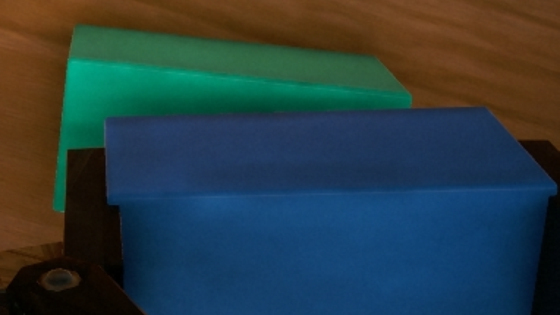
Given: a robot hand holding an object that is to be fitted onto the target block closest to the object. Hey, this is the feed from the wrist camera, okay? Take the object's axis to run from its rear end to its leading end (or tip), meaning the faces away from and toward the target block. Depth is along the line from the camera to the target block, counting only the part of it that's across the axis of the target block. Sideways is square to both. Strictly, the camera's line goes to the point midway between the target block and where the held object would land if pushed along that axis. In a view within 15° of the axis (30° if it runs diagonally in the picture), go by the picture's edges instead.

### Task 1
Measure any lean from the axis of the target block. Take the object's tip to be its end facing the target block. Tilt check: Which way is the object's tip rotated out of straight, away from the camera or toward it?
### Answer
The tip is rotated 6° toward the camera.

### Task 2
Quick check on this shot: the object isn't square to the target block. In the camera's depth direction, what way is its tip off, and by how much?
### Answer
Toward the camera, 6°

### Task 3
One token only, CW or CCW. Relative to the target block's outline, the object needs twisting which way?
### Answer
CW

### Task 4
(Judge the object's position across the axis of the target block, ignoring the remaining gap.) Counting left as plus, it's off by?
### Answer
-7.6 mm

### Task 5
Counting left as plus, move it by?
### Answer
7.6 mm

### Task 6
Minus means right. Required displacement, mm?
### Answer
7.6 mm

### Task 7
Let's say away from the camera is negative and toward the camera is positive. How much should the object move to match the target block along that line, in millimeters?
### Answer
+3.4 mm
